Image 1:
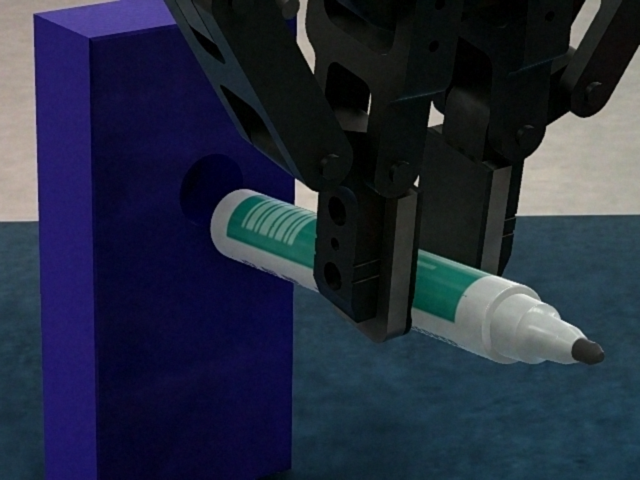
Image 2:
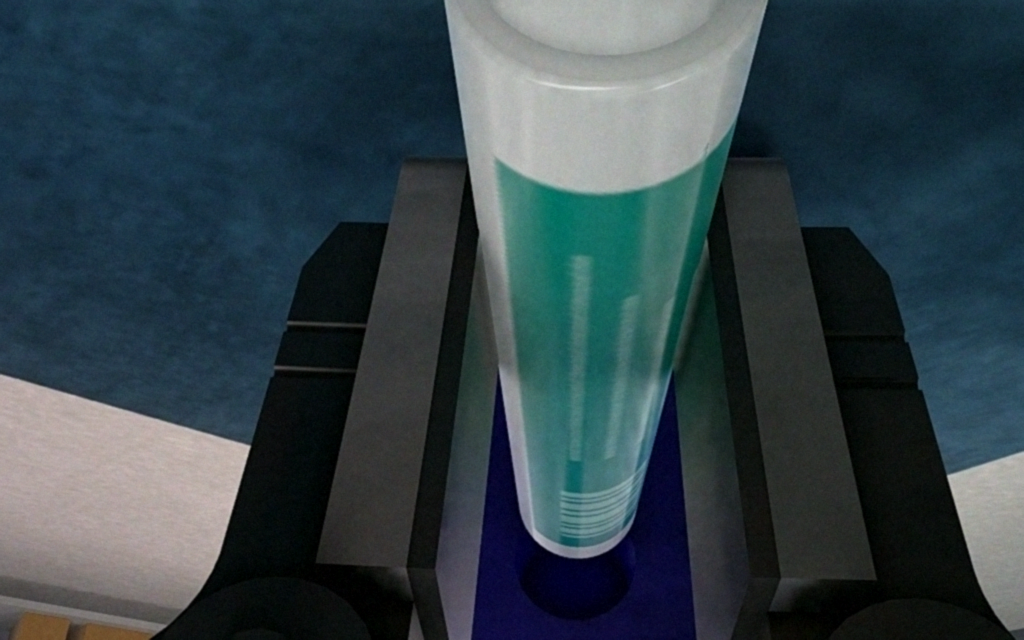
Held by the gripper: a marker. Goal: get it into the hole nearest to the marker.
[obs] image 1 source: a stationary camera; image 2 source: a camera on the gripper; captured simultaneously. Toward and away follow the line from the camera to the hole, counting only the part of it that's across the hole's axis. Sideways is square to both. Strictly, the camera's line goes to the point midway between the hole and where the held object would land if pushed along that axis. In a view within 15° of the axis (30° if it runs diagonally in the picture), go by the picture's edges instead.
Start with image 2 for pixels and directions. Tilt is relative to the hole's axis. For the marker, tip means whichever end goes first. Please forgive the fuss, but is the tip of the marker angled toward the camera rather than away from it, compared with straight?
No
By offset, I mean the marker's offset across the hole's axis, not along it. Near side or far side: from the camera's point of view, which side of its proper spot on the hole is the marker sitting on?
Far side
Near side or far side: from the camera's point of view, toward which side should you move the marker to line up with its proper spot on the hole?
Near side
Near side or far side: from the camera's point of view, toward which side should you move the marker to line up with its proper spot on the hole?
Near side
